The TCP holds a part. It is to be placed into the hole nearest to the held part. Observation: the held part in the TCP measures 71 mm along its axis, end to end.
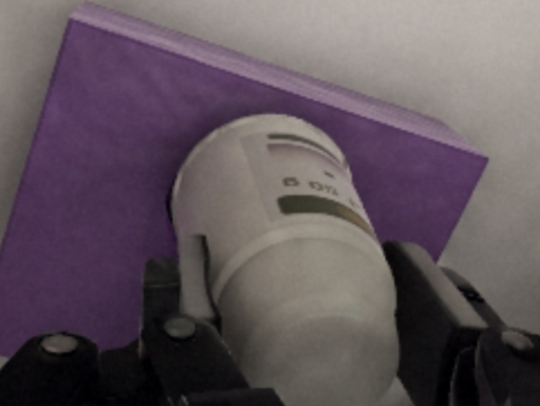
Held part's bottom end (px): (260, 200)
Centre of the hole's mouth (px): (253, 219)
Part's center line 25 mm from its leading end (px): (276, 246)
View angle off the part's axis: 26°
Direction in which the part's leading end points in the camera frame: [0.02, -0.37, 0.93]
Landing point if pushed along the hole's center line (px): (258, 194)
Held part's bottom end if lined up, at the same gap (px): (254, 225)
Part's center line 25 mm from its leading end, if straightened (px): (272, 240)
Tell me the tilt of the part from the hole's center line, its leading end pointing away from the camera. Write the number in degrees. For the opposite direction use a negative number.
-4
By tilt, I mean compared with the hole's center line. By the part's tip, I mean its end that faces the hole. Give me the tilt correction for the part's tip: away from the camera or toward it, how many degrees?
Away from the camera, 4°
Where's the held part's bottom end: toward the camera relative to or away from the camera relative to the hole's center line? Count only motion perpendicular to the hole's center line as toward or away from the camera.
Toward
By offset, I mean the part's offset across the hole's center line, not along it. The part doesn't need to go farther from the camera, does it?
Yes, it does.
